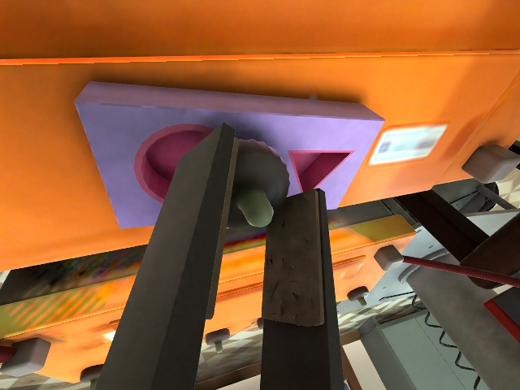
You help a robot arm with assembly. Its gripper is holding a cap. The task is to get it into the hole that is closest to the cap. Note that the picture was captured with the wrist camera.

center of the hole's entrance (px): (192,172)
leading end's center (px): (241,180)
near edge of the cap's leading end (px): (234,138)
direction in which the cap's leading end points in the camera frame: [-0.35, -0.55, 0.76]
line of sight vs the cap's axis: 35 deg
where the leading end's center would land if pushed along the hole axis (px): (235,164)

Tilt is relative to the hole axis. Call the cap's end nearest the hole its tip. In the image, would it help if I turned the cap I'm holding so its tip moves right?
Yes

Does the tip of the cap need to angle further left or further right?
Further right

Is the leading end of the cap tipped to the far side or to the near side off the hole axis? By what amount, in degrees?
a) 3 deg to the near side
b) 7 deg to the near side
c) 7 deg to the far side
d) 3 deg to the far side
c

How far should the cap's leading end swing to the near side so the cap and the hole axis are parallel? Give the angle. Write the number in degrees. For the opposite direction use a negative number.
+7
